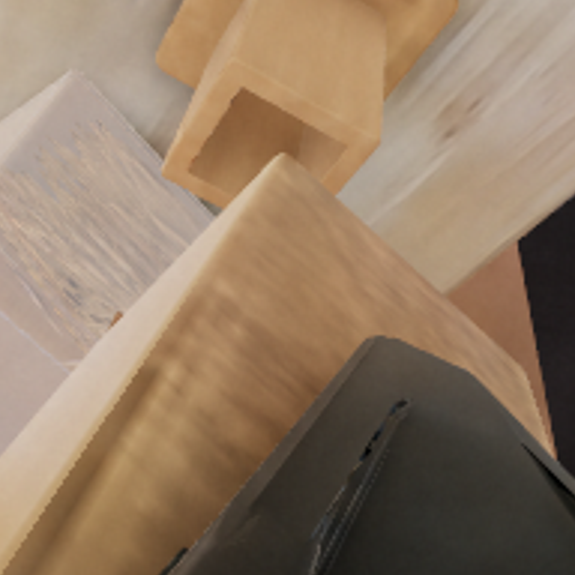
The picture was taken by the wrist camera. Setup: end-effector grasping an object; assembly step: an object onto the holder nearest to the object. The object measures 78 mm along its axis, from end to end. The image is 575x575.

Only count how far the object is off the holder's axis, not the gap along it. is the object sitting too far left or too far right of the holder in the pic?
too far right

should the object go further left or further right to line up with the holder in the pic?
further left

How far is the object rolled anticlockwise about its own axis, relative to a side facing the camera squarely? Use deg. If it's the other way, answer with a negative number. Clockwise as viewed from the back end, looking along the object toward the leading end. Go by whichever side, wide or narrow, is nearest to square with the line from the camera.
-29

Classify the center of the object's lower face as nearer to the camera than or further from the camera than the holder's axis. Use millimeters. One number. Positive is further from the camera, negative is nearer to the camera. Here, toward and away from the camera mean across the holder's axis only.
0.6

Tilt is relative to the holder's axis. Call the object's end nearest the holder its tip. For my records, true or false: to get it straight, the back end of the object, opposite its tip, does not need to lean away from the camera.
False

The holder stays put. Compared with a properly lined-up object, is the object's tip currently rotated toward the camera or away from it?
The tip is rotated 22° away from the camera.

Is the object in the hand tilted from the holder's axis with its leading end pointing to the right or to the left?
right

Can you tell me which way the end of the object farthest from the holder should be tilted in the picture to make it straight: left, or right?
Right

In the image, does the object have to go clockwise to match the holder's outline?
No.
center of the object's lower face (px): [294, 359]
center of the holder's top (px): [264, 160]
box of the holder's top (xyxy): [155, 53, 385, 249]
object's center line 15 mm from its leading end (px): [277, 420]
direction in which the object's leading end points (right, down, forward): [0.23, -0.24, 0.94]
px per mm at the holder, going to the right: 5.4
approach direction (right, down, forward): [0.20, -0.59, 0.78]
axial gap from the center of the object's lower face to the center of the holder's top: 43.0 mm
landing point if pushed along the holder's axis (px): [321, 174]
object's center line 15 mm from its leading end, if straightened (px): [279, 456]
